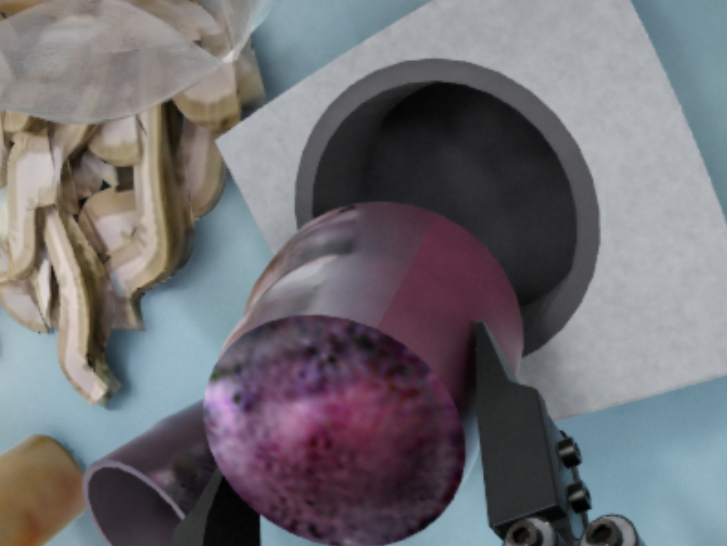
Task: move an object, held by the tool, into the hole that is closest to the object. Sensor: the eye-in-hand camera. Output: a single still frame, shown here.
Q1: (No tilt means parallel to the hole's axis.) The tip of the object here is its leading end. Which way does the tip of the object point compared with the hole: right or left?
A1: Left
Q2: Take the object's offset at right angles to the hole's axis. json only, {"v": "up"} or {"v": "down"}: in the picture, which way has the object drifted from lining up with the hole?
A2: {"v": "down"}
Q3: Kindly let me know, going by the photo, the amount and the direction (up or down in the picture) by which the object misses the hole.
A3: Down, 33 mm
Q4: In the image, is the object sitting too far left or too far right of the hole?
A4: Left
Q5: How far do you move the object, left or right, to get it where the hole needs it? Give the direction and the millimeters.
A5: 9 mm right
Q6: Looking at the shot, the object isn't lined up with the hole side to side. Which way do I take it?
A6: Right
